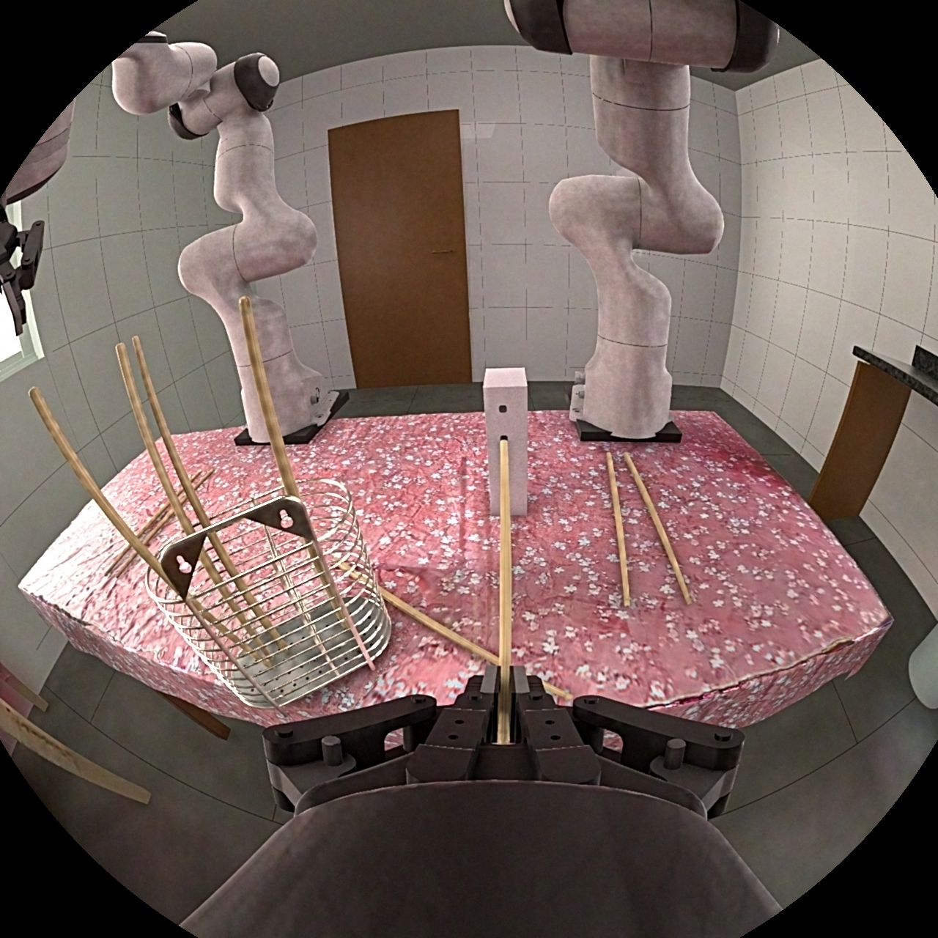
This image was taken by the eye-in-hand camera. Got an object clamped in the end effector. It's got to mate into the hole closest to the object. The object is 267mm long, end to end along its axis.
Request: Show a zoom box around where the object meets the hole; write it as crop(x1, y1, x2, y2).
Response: crop(450, 380, 550, 480)
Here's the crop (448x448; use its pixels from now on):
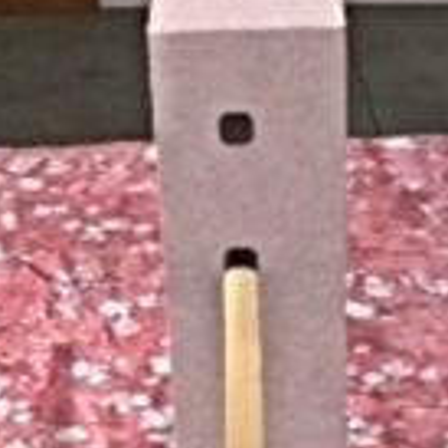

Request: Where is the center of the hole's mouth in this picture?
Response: (241, 262)

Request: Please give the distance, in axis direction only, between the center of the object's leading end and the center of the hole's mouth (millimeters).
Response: 14.5 mm

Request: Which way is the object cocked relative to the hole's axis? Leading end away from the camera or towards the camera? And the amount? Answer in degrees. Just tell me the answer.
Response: away, 0.3°

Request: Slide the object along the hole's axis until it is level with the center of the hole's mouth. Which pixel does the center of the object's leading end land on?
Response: (241, 245)

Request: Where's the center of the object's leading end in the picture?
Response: (241, 277)

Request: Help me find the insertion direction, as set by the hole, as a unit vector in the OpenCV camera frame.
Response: [0.09, -0.54, 0.84]

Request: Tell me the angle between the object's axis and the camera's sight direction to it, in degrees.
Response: 28.3°

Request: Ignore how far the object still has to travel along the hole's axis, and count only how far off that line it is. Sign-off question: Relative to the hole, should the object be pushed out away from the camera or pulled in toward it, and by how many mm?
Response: Out away from the camera, 4.3 mm

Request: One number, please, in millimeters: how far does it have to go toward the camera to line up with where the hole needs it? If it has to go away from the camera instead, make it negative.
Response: -4.3 mm

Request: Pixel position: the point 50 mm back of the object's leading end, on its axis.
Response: (243, 404)

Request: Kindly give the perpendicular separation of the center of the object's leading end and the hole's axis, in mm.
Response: 4.3 mm
